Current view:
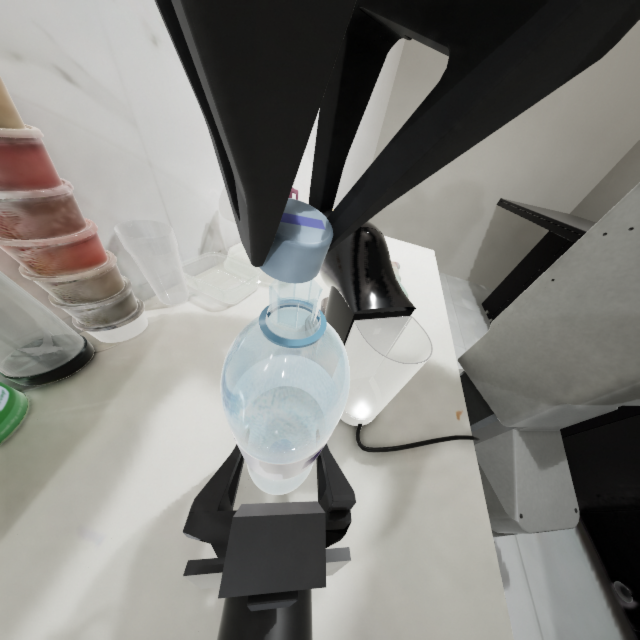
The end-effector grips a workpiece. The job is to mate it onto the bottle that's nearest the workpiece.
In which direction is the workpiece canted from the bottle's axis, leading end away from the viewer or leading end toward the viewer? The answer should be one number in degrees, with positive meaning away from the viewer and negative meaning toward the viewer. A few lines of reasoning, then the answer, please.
If it were straight, the workpiece would be seen about 65° from end-on
It's seen about 50° from end-on
Its top leans 65 - 50 = 15° toward the viewer, so its leading end points away from the viewer
So: 15
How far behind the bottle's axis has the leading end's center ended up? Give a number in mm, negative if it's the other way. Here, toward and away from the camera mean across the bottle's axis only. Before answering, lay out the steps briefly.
Leading end at (288, 257), bottle at (296, 287)
Gap along the axis ≈ 9.0 mm
Pushed straight on, it lands at (287, 276)
Its miss has a component of 10.5 px away from the viewer
Scale that way ≈ 1.23 px/mm
Offset = 10.5 / 1.23 = 8.5 mm
So: 8.5
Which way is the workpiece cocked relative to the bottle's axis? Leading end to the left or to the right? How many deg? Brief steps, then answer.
Leading end at (288, 257)
10 mm back along its center line: (293, 237)
If it were straight, that would be at (289, 233)
The difference has a component of 4.0 px to the right
At about 2.65 px/mm, that's 4.0 / 2.65 = 1.5 mm
Its top leans asin(1.5 / 10) = 9° that way, so its leading end points to the left
So: left, 9°
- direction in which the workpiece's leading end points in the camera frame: [-0.32, 0.51, 0.80]
